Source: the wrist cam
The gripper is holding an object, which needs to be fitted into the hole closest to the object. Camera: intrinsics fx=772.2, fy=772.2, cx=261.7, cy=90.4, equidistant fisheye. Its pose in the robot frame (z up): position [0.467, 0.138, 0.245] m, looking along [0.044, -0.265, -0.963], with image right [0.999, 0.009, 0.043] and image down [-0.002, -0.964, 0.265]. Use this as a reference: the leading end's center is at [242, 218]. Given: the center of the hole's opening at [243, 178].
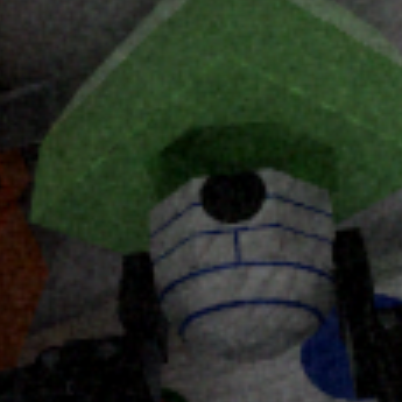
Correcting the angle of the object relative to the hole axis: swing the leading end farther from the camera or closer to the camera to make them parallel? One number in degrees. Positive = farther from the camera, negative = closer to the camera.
-1
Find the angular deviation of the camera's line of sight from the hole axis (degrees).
58
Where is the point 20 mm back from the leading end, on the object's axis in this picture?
[249, 303]
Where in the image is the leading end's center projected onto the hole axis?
[244, 214]
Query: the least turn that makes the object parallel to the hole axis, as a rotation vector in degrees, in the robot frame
[1, -3, -2]
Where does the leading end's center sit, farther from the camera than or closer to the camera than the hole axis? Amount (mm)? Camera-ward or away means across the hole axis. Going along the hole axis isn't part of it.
1.9 mm farther
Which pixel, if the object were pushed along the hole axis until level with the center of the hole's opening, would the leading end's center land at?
[241, 183]
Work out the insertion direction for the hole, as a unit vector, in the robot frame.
[0.00, 0.59, -0.80]
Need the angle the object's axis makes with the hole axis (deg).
3
